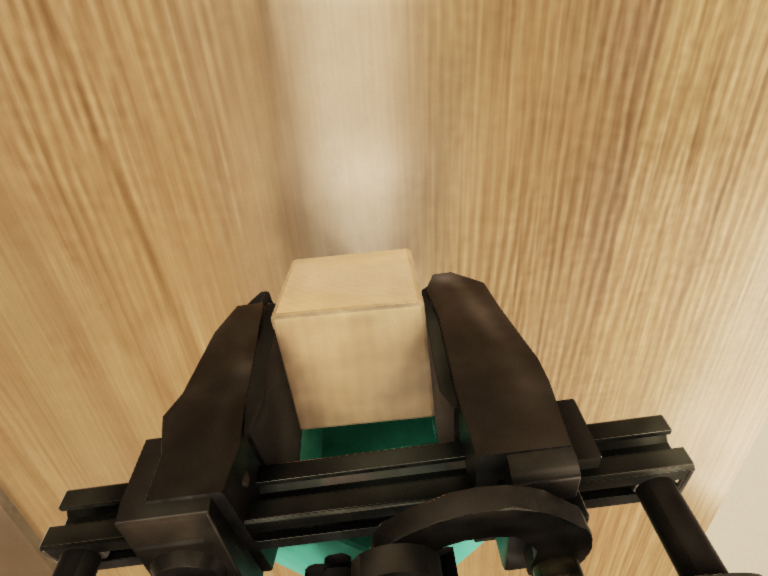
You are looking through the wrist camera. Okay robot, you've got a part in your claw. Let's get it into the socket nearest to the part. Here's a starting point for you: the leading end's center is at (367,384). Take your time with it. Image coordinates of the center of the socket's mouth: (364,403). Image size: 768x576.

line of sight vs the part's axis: 54°
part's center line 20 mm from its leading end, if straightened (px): (350,321)
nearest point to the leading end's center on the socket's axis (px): (360,390)

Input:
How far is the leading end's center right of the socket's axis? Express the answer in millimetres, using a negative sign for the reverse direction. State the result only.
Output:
2

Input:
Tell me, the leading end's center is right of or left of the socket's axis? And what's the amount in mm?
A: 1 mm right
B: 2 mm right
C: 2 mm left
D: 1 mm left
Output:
B

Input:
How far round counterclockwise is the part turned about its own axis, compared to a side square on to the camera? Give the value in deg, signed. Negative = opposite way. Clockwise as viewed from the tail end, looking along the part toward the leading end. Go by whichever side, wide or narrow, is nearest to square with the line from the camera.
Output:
-6

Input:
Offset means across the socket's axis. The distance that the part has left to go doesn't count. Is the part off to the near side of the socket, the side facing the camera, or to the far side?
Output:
far

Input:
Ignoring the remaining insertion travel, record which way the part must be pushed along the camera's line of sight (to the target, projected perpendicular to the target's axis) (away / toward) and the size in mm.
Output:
Toward, 1 mm

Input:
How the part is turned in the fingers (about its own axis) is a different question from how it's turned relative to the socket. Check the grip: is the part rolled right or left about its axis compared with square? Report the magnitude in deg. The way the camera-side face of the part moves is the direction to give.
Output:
1° left

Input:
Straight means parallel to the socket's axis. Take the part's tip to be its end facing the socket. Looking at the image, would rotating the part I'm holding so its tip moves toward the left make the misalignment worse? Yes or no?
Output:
Yes

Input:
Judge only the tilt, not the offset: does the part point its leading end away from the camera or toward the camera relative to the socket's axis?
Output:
toward

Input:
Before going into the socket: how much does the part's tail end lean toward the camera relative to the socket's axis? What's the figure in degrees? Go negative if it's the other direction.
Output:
-6
